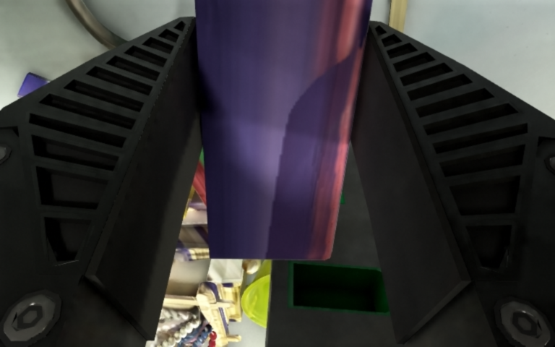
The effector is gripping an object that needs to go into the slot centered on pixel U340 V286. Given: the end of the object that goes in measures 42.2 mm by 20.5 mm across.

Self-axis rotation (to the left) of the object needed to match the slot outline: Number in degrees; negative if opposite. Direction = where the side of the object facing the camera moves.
5
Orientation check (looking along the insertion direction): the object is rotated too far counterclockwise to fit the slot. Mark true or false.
True
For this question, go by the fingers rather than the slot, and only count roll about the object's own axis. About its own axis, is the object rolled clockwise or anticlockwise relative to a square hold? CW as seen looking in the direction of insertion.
anticlockwise
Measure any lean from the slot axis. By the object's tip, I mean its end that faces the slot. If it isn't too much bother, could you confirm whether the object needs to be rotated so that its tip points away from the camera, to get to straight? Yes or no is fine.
Yes
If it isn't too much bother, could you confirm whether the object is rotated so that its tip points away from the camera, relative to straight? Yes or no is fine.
No
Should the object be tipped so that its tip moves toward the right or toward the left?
Its tip should move toward the left.
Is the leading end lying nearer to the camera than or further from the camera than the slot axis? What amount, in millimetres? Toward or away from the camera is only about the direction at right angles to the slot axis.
nearer, 13.4 mm
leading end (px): [270, 242]
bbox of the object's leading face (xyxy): [209, 224, 330, 263]
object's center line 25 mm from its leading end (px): [273, 187]
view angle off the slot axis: 34°
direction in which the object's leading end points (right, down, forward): [-0.05, 0.84, 0.54]
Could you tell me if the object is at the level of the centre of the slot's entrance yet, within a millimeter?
no
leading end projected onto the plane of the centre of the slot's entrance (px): [265, 293]
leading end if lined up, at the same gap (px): [358, 236]
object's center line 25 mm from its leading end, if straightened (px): [274, 193]
